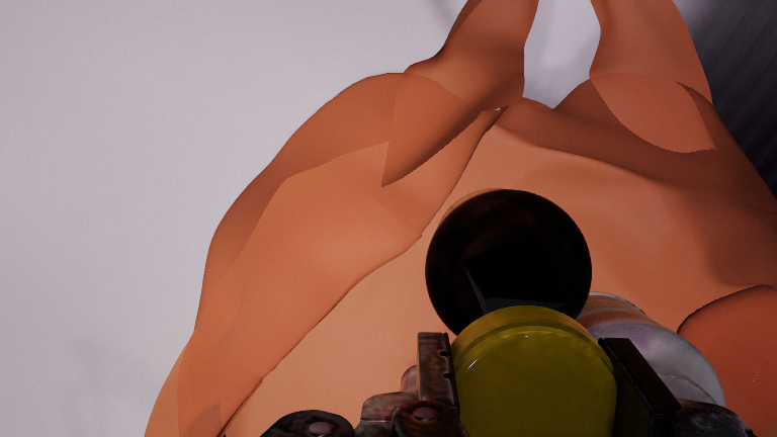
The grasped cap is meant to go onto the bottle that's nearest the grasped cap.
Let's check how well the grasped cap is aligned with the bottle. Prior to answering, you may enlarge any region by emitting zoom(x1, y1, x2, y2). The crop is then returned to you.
zoom(380, 107, 710, 437)
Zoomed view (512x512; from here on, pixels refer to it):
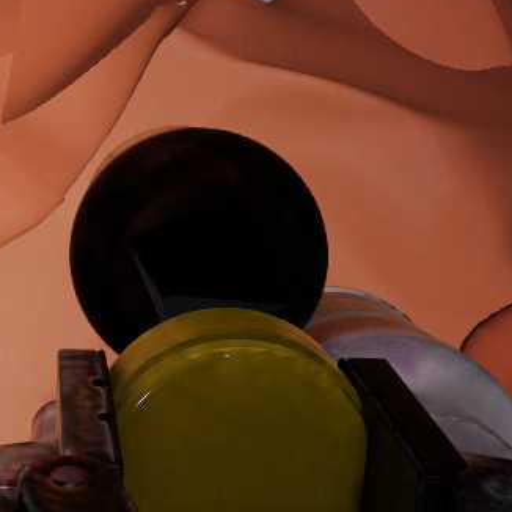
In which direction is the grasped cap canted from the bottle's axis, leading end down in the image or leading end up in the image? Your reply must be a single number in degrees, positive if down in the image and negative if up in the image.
-12
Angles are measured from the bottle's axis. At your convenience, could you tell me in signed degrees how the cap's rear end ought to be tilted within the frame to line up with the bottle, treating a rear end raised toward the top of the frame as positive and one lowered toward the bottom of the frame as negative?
+12°
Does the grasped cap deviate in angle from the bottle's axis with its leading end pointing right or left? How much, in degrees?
left, 5 degrees
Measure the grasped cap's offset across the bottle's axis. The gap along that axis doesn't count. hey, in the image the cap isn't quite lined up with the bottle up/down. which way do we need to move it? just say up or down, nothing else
up
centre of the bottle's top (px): (208, 275)
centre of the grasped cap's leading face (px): (220, 429)
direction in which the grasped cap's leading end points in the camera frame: [0.02, -0.25, 0.97]
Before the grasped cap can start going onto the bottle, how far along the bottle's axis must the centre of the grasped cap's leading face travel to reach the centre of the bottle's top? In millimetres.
Unclear when looking along the axis: roughly 6 to 25 mm. A side view would settle it.
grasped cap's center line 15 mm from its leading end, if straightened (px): (230, 459)
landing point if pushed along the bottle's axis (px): (210, 399)
